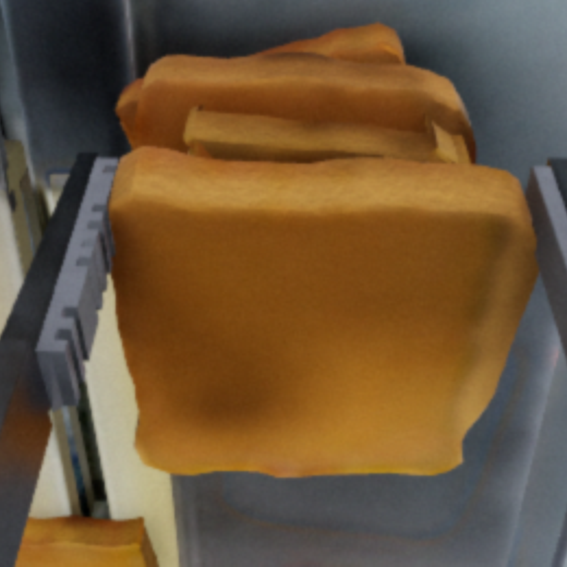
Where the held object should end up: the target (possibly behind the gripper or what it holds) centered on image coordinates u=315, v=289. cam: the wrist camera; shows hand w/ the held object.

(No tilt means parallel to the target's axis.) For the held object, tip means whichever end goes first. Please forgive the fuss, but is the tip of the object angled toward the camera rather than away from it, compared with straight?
Yes
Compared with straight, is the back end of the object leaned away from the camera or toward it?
Away from the camera
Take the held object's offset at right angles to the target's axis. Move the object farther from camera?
Yes
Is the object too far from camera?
No
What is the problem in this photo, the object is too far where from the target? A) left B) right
A
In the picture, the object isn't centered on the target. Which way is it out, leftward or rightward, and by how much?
Leftward, 1.3 mm
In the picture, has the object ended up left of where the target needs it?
Yes
